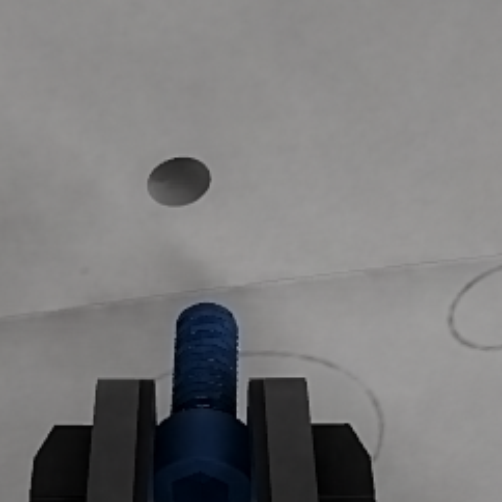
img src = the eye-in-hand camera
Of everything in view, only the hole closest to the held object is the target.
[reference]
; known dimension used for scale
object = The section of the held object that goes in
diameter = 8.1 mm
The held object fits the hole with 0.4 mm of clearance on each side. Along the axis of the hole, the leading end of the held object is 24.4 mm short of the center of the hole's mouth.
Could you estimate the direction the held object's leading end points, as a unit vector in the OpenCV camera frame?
[0.01, -0.78, 0.62]
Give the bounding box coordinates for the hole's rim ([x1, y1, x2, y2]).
[148, 158, 209, 206]
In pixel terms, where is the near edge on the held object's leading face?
[201, 302]
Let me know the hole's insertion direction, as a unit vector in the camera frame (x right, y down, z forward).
[-0.19, -0.79, 0.59]
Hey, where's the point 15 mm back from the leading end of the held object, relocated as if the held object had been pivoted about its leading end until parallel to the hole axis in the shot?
[228, 410]
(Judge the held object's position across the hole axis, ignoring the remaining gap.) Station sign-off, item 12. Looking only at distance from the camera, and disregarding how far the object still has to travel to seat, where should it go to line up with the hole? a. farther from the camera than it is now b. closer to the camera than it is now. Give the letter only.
b
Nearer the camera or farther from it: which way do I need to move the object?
Nearer the camera.
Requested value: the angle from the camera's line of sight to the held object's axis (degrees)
44.6
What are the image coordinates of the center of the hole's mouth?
[178, 182]
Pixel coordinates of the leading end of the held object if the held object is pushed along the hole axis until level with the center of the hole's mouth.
[176, 205]
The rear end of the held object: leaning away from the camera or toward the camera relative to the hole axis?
Toward
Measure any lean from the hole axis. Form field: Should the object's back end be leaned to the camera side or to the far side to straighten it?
The back end should be leaned 3.7° to the far side.
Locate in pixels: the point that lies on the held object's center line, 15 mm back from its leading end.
[203, 409]
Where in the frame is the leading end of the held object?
[207, 324]
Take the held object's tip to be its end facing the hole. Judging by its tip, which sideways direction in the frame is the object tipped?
Right
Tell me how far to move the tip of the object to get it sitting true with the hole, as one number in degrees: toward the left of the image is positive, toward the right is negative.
11.4°
